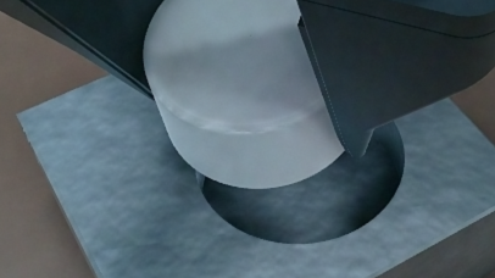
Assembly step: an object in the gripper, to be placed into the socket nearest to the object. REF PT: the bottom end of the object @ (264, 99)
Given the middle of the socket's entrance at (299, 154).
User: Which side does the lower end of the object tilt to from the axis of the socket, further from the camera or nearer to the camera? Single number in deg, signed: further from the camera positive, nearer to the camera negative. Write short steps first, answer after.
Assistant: If it were straight, the object would be seen about 41° from end-on
It's seen about 34° from end-on
Its top leans 41 - 34 = 7° nearer to the camera, so its lower end points further from the camera
Answer: 7
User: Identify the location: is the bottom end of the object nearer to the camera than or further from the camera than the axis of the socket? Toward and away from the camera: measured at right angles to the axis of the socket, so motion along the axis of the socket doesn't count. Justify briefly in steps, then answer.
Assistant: Lower end at (264, 99), socket at (299, 154)
Gap along the axis ≈ 8.6 mm
Pushed straight in, it lands at (267, 127)
Its miss has a component of 28.6 px further from the camera
Scale that way ≈ 3.93 px/mm
Offset = 28.6 / 3.93 = 7.3 mm
Answer: further
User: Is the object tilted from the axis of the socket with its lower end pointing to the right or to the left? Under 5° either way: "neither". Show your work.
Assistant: Lower end at (264, 99)
10 mm back along its center line: (258, 69)
If it were straight, that would be at (260, 64)
The difference has a component of 3.2 px to the left
At about 5.43 px/mm, that's 3.2 / 5.43 = 0.6 mm
Its top leans asin(0.6 / 10) = 3° that way, so its lower end points to the right
Answer: neither
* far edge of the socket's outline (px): (292, 77)
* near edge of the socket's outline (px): (307, 243)
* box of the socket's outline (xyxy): [194, 76, 404, 244]
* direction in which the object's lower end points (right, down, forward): [0.08, 0.50, 0.86]
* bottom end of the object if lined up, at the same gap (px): (298, 126)
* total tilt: 8°
